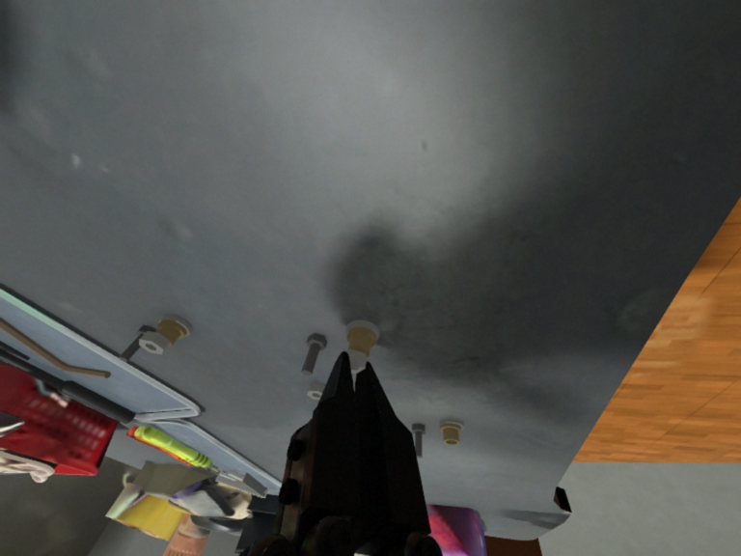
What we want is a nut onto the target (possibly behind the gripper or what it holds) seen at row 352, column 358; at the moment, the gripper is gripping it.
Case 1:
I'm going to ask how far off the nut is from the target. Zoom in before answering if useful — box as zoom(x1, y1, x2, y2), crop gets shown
zoom(310, 310, 410, 410)
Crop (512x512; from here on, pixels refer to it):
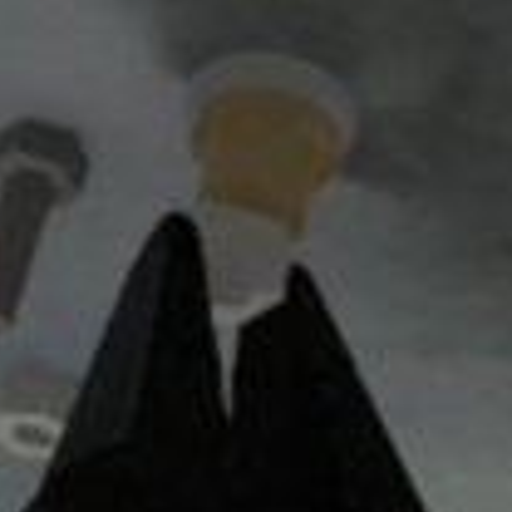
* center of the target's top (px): [250, 217]
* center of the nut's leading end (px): [228, 238]
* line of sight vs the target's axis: 57°
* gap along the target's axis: 2.5 mm
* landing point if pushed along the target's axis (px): [233, 213]

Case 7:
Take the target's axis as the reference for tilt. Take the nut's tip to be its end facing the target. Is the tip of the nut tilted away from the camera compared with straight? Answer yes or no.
no

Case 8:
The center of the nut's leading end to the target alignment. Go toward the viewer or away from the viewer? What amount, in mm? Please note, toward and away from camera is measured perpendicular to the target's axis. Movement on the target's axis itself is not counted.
0.1 mm away
